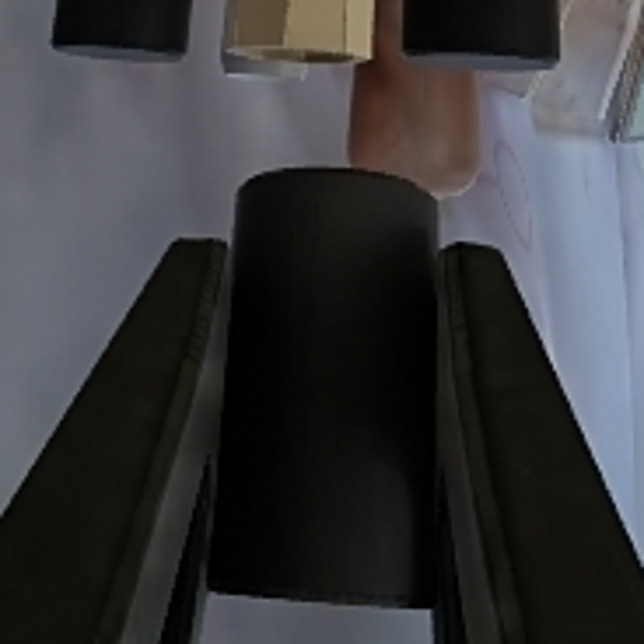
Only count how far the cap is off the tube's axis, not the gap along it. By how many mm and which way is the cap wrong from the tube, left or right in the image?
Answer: 4.4 mm right
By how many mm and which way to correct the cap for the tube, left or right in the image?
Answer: 4.4 mm left
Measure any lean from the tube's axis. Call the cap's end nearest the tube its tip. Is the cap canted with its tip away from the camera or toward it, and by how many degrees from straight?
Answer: Tip away from the camera, 14.3°
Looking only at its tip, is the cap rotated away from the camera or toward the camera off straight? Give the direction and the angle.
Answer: Away from the camera, 14.3°
